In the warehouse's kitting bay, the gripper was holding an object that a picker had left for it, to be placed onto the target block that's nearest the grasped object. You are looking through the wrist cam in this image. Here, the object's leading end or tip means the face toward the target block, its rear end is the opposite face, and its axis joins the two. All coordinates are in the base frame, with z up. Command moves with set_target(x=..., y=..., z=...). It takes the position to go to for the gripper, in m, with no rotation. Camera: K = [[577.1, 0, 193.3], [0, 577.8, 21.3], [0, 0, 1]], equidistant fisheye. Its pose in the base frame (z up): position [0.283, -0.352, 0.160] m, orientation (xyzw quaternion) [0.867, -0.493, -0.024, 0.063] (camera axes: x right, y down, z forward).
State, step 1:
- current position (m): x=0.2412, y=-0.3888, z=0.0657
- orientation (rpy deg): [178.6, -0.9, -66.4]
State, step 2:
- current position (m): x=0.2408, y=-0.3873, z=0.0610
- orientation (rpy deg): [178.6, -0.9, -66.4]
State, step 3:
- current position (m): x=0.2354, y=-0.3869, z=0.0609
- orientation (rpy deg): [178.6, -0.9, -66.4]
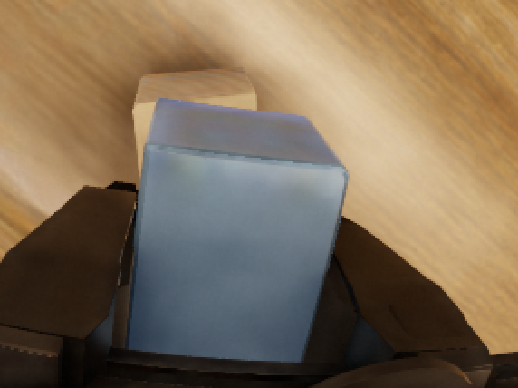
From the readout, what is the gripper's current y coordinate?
-0.3869
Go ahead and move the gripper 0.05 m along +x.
set_target(x=0.2854, y=-0.3869, z=0.0609)
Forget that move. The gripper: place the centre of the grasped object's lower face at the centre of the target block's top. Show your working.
Now at x=0.2354, y=-0.3869, z=0.0609
Move by x=-0.0053, y=-0.0015, z=-0.0262
x: 0.2354 - 0.0053 = 0.2301
y: -0.3869 - 0.0015 = -0.3884
z: 0.0609 - 0.0262 = 0.0347
Answer: set_target(x=0.2301, y=-0.3884, z=0.0347)
